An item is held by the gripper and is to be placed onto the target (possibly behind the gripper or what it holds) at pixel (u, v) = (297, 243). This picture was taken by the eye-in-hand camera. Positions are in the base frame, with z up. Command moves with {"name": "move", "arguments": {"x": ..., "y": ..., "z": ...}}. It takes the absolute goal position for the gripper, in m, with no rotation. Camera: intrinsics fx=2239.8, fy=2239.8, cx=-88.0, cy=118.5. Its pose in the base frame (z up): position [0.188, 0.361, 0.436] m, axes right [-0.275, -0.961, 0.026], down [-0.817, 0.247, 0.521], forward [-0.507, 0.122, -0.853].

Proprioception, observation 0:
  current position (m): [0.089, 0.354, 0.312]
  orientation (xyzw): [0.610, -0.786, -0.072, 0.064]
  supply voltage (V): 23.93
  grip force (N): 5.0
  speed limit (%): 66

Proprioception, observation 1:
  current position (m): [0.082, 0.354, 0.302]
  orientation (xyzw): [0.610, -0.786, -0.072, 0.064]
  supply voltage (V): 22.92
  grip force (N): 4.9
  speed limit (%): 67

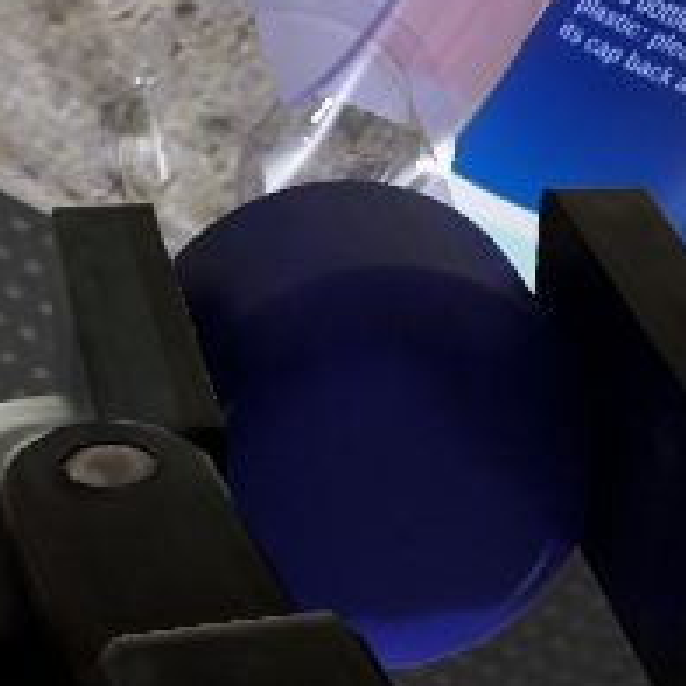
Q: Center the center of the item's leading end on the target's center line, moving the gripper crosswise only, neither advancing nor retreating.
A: {"name": "move", "arguments": {"x": 0.085, "y": 0.354, "z": 0.302}}
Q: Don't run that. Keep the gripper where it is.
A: {"name": "move", "arguments": {"x": 0.082, "y": 0.354, "z": 0.302}}
